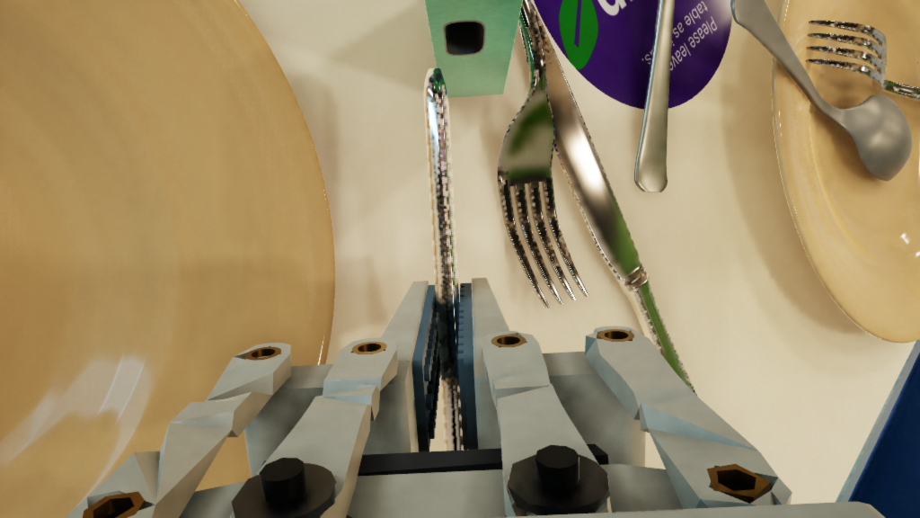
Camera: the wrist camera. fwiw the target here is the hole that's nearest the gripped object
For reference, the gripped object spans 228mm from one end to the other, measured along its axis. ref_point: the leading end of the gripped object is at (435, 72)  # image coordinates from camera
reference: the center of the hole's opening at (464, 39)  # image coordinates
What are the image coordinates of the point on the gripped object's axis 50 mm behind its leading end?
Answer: (445, 271)
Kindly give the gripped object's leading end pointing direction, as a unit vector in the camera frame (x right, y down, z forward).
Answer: [-0.05, -1.00, -0.01]
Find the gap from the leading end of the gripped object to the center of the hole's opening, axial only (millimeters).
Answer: 7.0 mm
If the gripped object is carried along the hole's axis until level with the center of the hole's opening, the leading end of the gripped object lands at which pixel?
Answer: (433, 44)
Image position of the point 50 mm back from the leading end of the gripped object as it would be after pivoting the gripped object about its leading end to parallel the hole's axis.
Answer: (448, 271)
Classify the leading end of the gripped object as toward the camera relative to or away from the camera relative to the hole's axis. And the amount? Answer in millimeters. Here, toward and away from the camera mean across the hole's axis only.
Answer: Away, 2.1 mm
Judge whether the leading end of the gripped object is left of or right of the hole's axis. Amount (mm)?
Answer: Left, 7.9 mm
